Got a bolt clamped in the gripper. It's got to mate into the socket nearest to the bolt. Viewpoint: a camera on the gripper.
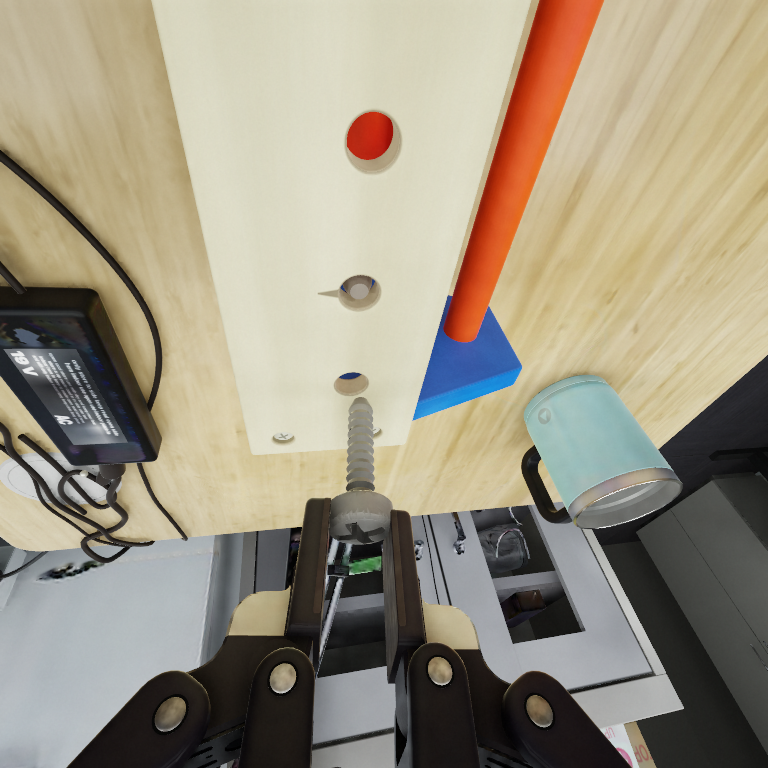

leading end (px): (360, 402)
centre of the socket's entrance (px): (351, 384)
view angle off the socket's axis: 48.0°
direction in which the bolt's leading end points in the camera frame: [-0.04, -0.72, 0.69]
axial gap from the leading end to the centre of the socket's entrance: 5.2 mm
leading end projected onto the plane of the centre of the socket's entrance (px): (359, 391)
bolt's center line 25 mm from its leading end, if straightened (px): (369, 459)
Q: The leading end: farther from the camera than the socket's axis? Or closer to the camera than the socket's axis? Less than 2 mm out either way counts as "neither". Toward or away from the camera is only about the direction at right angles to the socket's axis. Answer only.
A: farther
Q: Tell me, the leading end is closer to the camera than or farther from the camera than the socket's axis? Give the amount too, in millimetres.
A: 4.5 mm farther
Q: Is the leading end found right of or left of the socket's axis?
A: right
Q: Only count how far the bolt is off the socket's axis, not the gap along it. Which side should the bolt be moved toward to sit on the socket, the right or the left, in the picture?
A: left
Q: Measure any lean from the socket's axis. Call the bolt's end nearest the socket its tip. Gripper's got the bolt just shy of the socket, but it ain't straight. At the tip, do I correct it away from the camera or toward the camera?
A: Toward
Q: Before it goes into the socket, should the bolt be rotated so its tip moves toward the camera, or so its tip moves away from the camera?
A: It should be rotated so its tip moves toward the camera.
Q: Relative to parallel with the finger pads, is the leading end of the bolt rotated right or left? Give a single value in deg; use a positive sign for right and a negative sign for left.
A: -1.2
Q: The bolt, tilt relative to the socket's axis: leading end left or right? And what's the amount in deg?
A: 7.1° right
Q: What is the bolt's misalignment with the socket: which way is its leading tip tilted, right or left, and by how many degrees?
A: Right, 7.1 degrees
